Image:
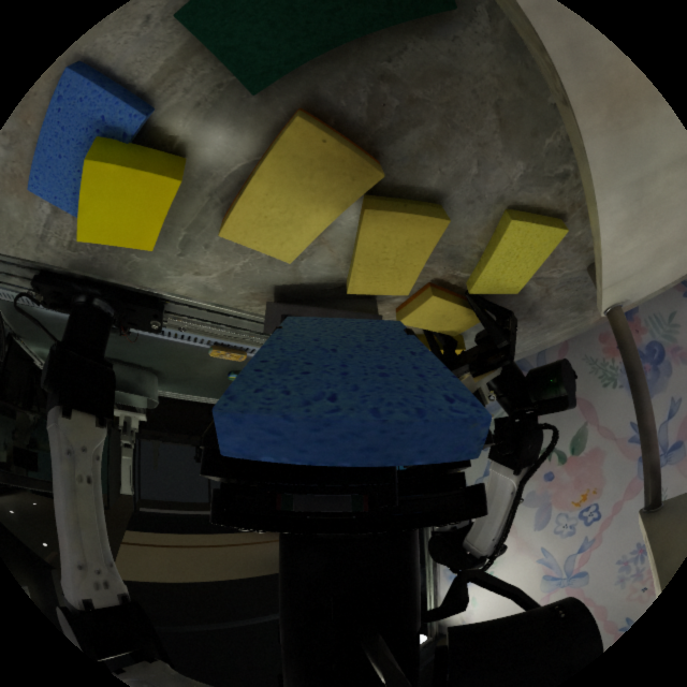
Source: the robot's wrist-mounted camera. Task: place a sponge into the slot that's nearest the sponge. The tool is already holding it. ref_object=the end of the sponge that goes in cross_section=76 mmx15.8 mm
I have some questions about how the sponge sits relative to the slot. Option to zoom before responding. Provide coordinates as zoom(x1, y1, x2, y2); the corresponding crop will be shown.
zoom(220, 230, 470, 480)
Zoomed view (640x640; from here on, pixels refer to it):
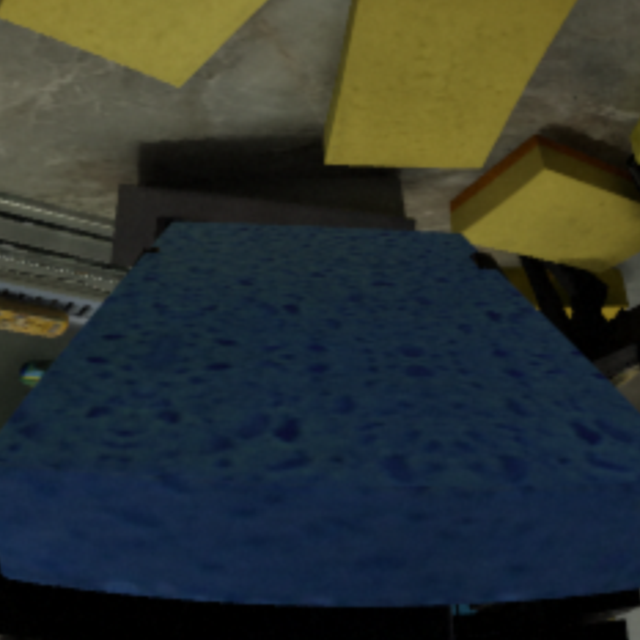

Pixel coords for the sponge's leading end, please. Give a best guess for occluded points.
(317, 255)

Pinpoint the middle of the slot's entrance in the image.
(246, 247)

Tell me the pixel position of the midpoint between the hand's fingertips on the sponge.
(318, 274)

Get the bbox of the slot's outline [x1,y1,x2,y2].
[152, 215, 343, 280]

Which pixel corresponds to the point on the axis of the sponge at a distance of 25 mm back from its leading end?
(319, 281)

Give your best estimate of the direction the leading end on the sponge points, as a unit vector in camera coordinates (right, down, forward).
[-0.02, -0.29, 0.96]

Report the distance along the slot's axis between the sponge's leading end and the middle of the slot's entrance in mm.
Can't tell exactly from nearly end-on: about 93 to 123 mm. A look from the side would help.

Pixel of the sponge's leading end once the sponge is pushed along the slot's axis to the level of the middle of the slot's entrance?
(314, 240)

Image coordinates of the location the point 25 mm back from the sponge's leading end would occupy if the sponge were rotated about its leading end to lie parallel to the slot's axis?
(318, 261)

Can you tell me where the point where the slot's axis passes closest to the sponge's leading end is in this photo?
(210, 265)

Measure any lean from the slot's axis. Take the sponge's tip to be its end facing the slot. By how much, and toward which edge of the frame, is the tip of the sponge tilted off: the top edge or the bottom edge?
11° toward the top edge

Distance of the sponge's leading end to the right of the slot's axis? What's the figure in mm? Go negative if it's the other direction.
28

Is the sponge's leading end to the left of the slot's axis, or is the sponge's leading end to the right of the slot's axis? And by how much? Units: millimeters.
28 mm right

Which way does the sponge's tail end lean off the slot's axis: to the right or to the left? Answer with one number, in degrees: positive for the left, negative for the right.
-1

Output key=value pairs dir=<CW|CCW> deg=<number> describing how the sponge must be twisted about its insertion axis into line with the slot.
dir=CW deg=5

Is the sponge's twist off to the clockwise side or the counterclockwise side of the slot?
counterclockwise

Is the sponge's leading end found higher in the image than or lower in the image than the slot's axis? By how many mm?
3 mm higher
